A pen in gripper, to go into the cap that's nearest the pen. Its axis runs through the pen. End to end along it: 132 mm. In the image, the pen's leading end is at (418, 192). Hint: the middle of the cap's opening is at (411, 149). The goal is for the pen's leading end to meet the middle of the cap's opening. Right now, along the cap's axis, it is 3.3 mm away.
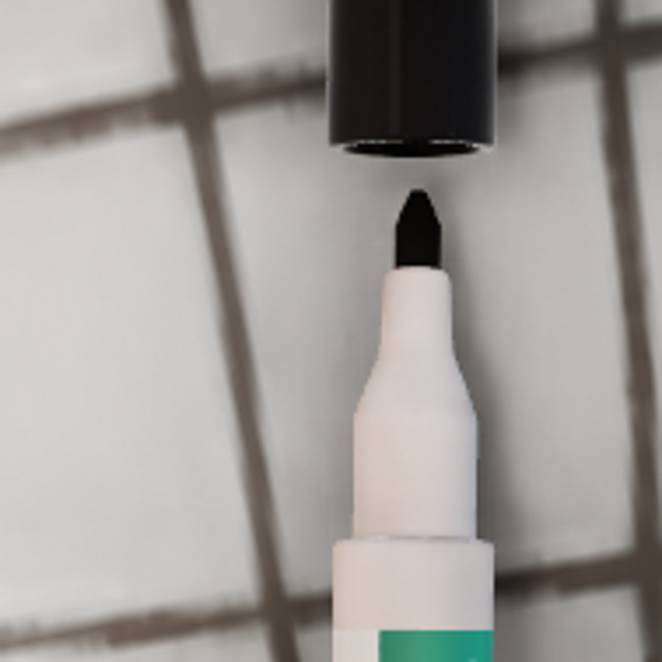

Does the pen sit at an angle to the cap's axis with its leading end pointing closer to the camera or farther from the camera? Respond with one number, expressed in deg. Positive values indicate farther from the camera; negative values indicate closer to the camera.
+10
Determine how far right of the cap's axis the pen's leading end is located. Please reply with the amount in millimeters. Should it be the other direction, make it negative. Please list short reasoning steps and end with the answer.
Leading end at (418, 192), cap at (411, 149)
Gap along the axis ≈ 3.3 mm
Pushed straight in, it lands at (418, 152)
Its miss has a component of 6.6 px right
Scale that way ≈ 11.1 px/mm
Offset = 6.6 / 11.1 = 0.6 mm
Final answer: +0.6
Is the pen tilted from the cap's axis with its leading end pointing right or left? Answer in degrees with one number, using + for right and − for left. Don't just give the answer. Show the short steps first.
Leading end at (418, 192)
30 mm back along its center line: (414, 528)
If it were straight, that would be at (416, 526)
The difference has a component of 2.5 px left
At about 10.37 px/mm, that's 2.5 / 10.37 = 0.2 mm
Its rear end leans asin(0.2 / 30) = 0° that way
Final answer: 0
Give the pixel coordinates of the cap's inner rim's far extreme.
(411, 156)
